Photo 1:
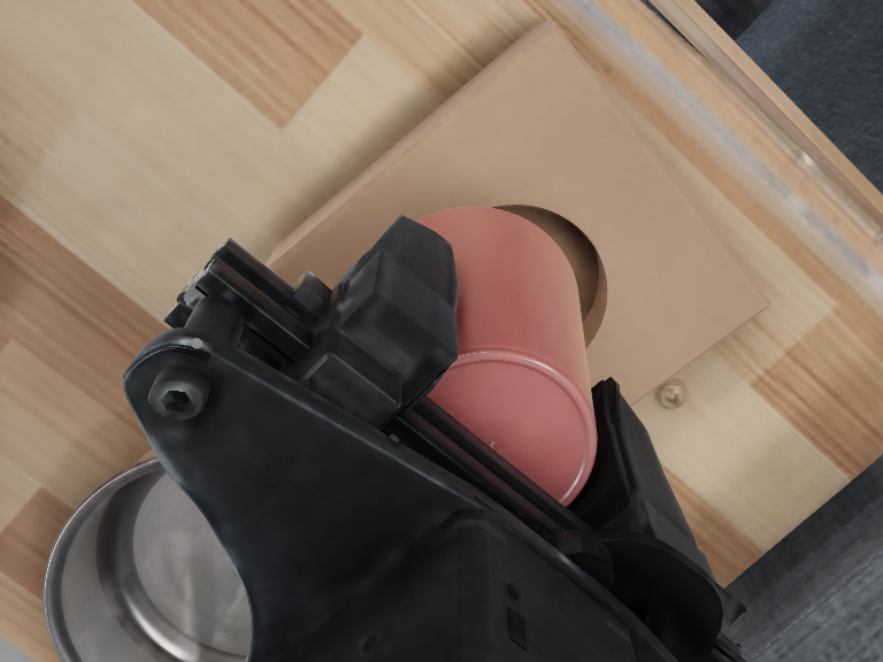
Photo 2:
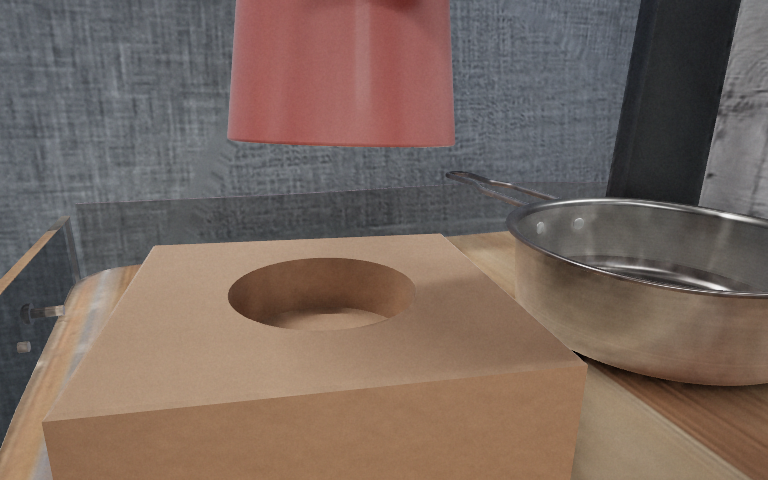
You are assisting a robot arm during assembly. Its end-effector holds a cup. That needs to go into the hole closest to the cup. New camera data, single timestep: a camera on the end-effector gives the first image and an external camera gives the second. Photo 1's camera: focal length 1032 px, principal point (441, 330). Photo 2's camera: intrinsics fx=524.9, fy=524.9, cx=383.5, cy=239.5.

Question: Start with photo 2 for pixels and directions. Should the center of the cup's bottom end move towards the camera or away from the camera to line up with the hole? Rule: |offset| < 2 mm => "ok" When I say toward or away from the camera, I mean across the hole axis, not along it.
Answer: away

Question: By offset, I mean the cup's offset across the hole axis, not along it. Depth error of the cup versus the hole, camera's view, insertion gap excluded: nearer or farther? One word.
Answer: nearer

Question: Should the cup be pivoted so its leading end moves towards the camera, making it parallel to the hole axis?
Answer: no

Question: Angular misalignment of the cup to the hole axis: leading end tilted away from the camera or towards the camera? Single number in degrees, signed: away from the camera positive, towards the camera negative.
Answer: -5

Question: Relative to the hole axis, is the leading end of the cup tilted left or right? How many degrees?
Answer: 1° left

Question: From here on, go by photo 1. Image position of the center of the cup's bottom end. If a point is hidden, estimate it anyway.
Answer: (470, 309)

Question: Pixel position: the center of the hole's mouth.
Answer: (513, 296)

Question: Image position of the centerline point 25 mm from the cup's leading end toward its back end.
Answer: (478, 366)

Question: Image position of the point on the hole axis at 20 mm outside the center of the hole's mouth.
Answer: (519, 325)

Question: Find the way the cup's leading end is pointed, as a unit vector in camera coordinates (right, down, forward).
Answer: [-0.03, -0.41, 0.91]

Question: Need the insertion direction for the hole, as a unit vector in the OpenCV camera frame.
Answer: [0.01, -0.34, 0.94]

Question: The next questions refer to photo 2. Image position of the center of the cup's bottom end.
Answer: (343, 142)

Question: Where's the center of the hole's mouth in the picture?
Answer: (323, 288)

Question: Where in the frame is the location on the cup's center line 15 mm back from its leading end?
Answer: (344, 59)

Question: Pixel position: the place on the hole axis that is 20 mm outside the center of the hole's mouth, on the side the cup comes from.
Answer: (322, 203)

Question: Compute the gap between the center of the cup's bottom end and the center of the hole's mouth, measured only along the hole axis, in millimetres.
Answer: 35

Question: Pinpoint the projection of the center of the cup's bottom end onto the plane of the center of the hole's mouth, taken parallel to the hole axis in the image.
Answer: (343, 311)

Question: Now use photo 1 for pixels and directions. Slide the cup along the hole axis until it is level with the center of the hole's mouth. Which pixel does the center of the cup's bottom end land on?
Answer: (468, 260)

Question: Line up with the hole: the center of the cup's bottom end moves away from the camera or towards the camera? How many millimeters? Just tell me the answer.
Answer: 10 mm away

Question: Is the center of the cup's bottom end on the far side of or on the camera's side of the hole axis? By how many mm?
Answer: 10 mm to the camera's side

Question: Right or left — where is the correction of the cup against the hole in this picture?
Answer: Right

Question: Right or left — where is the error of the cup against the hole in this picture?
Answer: Left
